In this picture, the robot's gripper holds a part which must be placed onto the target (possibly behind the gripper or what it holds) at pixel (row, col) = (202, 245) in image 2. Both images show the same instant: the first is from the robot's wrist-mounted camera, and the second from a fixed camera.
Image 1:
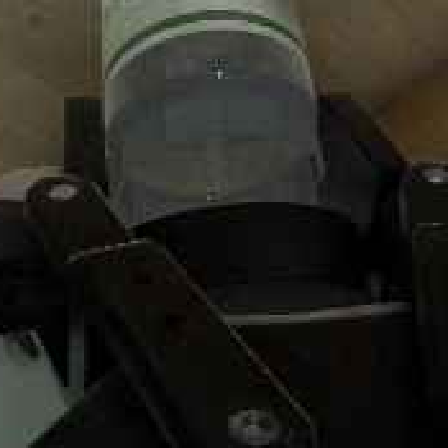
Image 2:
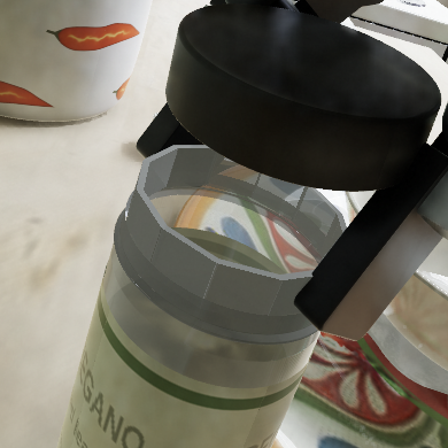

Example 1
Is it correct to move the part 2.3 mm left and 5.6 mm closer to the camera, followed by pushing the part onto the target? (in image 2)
Not yet. Tilt the part's rear end 3° right and 4° farther from the camera, pivoting on its leading end. Then make that move, and guide it straight on.
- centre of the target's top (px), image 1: x=221, y=193
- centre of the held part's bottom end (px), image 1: x=228, y=260
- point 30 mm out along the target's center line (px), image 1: x=238, y=328
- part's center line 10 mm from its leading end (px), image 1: x=234, y=310
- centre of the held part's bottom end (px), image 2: x=291, y=115
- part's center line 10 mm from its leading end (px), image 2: x=305, y=69
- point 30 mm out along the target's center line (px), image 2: x=296, y=65
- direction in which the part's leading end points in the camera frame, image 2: [-0.22, 0.88, 0.42]
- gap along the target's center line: 18.4 mm
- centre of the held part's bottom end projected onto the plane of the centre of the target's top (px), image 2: x=261, y=193
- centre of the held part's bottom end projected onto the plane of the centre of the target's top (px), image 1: x=218, y=178
